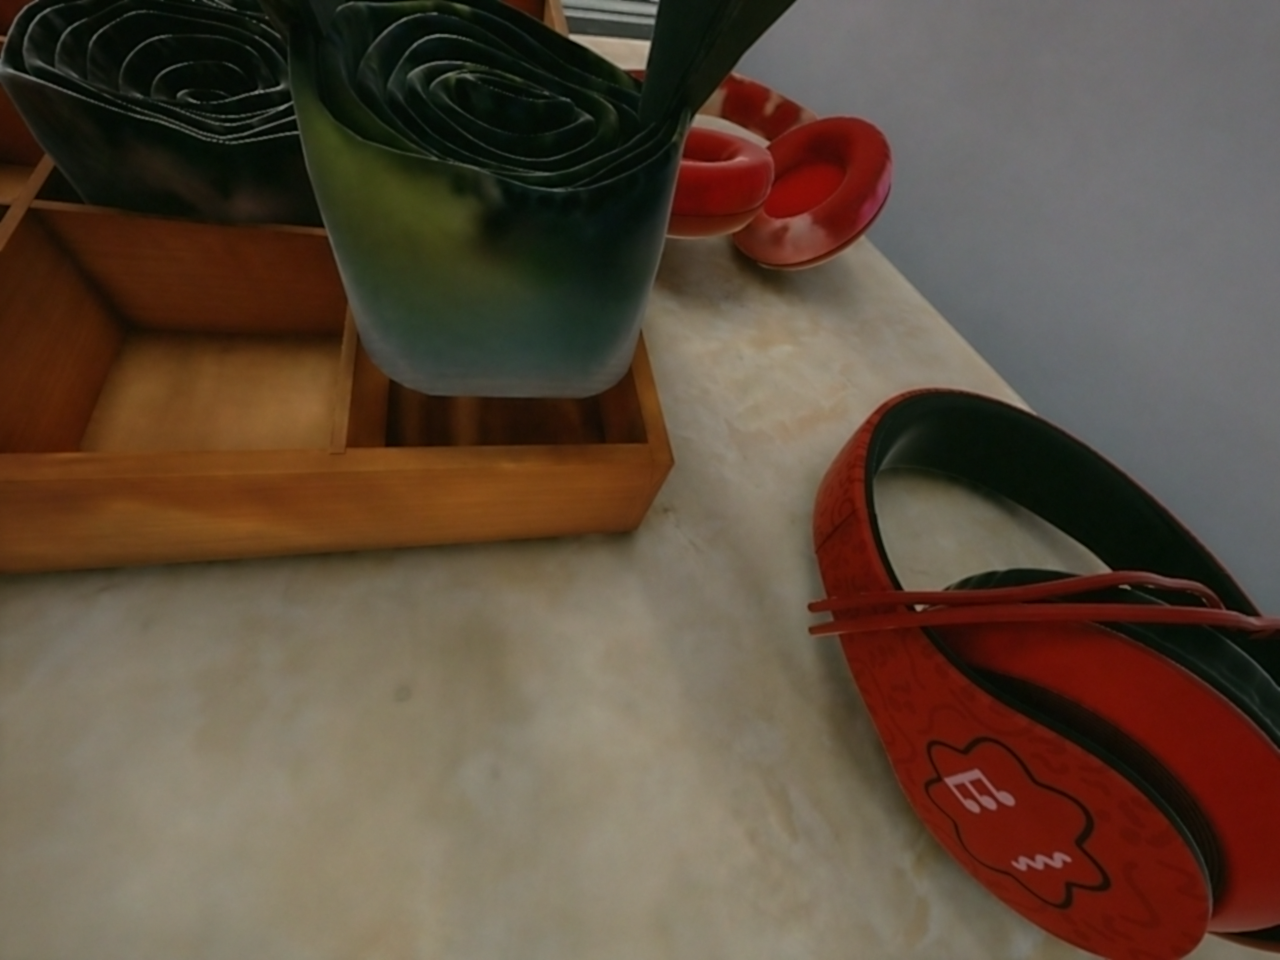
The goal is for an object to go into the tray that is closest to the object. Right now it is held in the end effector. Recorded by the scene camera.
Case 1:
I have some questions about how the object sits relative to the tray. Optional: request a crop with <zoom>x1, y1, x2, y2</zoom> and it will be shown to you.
<zoom>170, 0, 940, 770</zoom>
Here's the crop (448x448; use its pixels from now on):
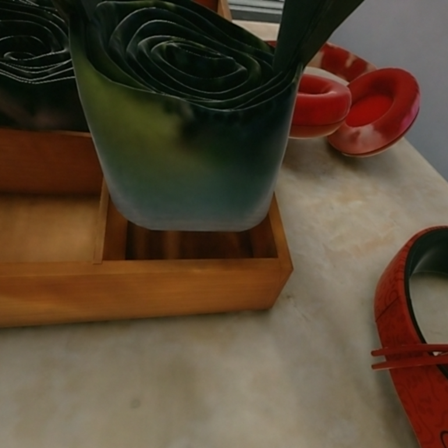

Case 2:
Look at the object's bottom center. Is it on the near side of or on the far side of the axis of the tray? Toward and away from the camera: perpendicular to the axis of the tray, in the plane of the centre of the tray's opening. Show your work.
Bottom at (195, 175), tray at (193, 196)
Gap along the axis ≈ 4.4 mm
Pushed straight in, it lands at (194, 181)
Its miss has a component of 14.9 px to the far side
Scale that way ≈ 1.31 px/mm
Offset = 14.9 / 1.31 = 11.4 mm
Final answer: far side

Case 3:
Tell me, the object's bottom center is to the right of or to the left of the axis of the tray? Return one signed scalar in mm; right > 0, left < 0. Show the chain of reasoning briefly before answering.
Bottom at (195, 175), tray at (193, 196)
Gap along the axis ≈ 4.4 mm
Pushed straight in, it lands at (194, 181)
Its miss has a component of 1.2 px right
Scale that way ≈ 1.9 px/mm
Offset = 1.2 / 1.9 = 0.6 mm
Final answer: 0.6

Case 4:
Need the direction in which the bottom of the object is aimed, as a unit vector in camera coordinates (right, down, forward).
[-0.25, 0.50, 0.83]

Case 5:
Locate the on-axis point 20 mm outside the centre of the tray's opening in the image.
(193, 165)

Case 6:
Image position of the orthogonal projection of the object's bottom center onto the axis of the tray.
(193, 189)

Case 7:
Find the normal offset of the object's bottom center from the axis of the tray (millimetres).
11.3
